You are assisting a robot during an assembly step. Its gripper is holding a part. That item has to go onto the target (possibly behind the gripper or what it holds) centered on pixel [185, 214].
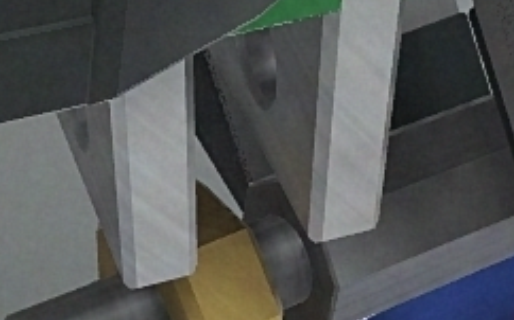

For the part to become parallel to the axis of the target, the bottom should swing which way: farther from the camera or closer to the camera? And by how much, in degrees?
closer, 6°

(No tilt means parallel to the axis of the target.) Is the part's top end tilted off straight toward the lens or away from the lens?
Toward the lens, 6 degrees.

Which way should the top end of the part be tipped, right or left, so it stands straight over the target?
It should be tipped right.

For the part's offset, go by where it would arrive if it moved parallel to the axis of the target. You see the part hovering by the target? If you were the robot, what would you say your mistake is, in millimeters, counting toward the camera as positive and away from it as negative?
-1.8 mm

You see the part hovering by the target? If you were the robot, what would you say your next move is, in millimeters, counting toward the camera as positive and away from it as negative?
+1.8 mm

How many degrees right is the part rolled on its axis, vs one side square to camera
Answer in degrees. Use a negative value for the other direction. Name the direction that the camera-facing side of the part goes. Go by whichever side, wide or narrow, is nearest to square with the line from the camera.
+18
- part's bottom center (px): x=200, y=150
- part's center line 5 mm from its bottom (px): x=199, y=101
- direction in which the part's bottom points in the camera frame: [0.05, 0.63, 0.78]
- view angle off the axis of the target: 51°
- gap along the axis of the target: 4.9 mm
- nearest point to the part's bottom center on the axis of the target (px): x=186, y=163
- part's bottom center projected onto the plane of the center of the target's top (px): x=198, y=200
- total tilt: 7°
